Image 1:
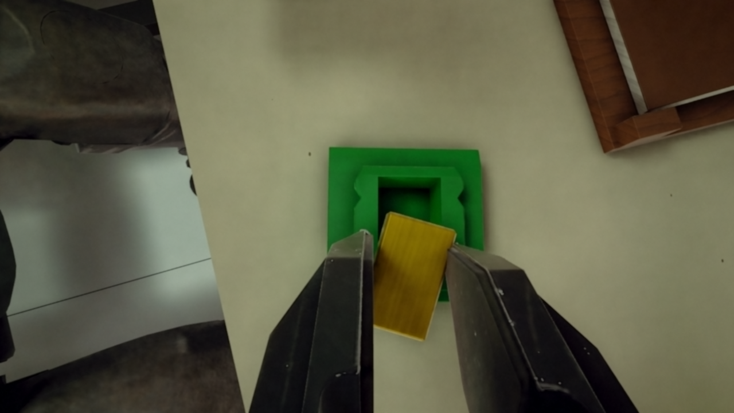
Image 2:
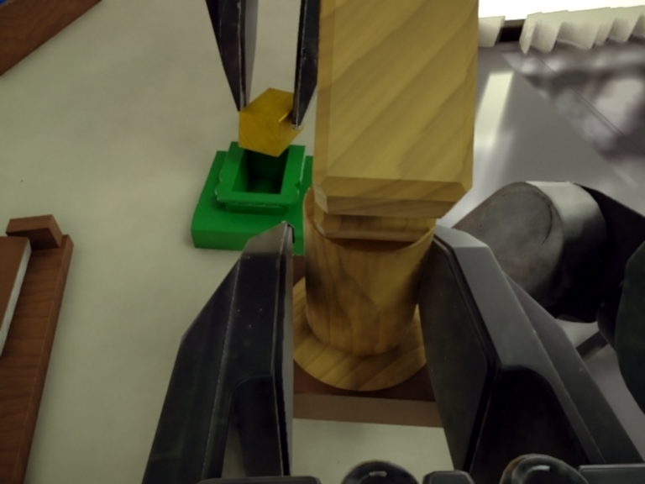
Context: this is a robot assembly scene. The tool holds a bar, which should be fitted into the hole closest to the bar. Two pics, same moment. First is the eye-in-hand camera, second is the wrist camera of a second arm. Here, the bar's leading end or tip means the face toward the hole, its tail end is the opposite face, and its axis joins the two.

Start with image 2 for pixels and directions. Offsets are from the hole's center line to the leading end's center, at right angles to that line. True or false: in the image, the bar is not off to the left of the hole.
True

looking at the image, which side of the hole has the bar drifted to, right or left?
right

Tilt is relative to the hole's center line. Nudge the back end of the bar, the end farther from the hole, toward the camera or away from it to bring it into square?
Toward the camera

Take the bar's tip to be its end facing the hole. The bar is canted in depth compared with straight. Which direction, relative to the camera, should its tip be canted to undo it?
Away from the camera

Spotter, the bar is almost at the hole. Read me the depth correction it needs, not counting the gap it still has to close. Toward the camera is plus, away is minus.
+10.6 mm

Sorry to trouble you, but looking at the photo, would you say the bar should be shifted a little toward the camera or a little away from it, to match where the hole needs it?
toward

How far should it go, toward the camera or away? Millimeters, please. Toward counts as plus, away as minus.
+10.6 mm

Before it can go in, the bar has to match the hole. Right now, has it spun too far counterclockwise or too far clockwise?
clockwise

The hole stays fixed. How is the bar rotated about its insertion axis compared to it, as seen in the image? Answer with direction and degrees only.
clockwise 15.8 degrees

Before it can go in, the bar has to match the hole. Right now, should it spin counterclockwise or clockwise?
counterclockwise

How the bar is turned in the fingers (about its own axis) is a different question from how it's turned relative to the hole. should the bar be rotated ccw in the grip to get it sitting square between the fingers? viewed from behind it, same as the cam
yes

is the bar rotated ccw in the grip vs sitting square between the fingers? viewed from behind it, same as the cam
no

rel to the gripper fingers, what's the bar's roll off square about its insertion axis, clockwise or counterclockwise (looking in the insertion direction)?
clockwise

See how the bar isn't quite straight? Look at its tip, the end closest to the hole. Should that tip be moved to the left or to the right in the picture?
Right
